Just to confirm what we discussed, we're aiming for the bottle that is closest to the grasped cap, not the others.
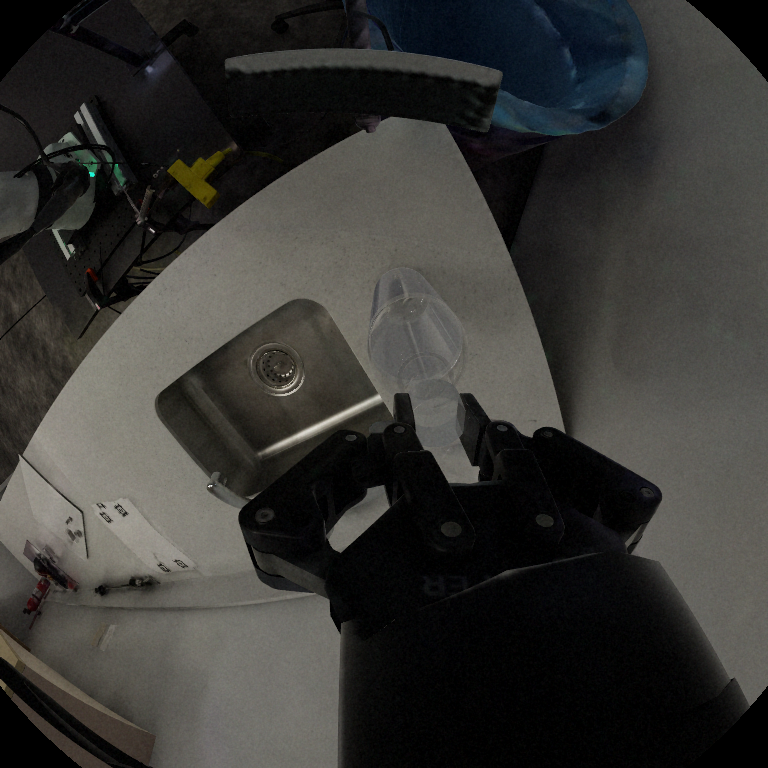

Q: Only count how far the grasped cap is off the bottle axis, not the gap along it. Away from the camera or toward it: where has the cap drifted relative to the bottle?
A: Away from it

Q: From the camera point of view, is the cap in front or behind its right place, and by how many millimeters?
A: Behind, 3.5 mm

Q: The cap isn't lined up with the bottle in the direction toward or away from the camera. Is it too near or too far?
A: Too far

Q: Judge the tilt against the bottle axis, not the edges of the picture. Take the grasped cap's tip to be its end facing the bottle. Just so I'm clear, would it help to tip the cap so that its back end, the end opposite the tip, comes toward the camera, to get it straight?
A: Yes

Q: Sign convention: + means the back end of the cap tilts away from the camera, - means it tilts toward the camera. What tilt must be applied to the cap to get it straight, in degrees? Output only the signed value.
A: -4

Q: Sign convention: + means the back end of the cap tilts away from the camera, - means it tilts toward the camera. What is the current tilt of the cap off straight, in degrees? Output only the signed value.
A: +4
